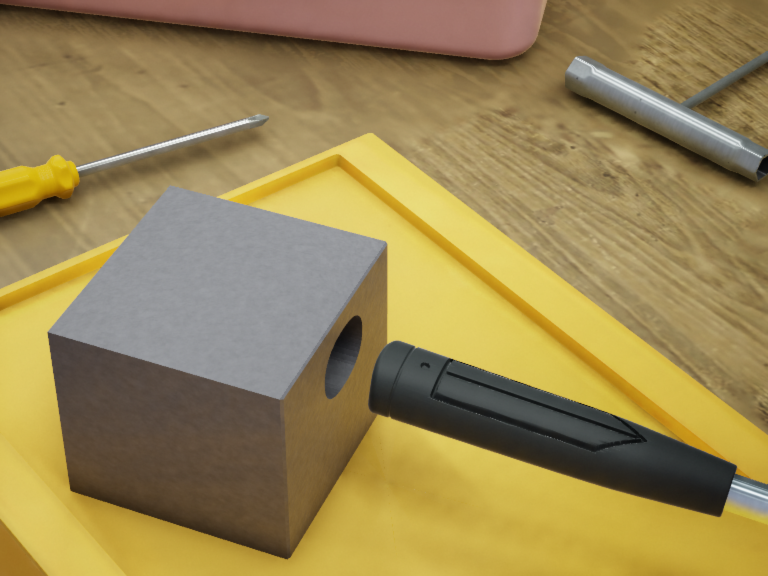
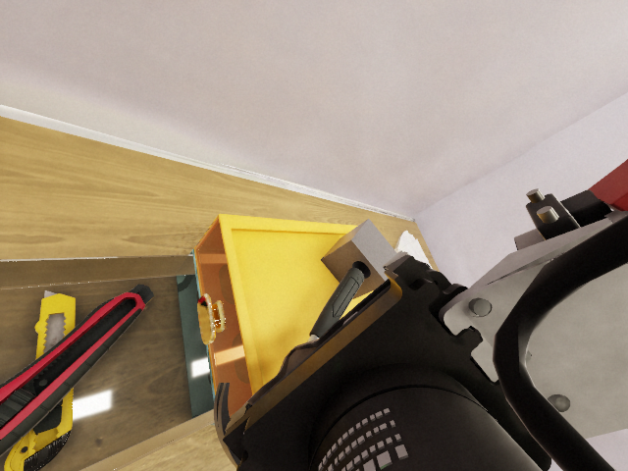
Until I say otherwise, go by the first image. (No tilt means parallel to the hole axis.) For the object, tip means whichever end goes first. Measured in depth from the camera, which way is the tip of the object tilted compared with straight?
Toward the camera
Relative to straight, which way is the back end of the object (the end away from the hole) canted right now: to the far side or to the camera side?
Far side
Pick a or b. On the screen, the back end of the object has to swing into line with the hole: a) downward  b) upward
b
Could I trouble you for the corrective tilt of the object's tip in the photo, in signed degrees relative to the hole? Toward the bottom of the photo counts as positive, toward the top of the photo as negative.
+3°
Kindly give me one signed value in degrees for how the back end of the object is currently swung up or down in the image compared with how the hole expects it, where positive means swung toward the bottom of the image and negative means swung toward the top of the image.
+3°
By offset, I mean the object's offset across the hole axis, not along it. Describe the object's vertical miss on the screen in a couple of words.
Too far down
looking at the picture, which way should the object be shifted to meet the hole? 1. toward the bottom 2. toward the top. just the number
2
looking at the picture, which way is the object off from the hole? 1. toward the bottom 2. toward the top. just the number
1
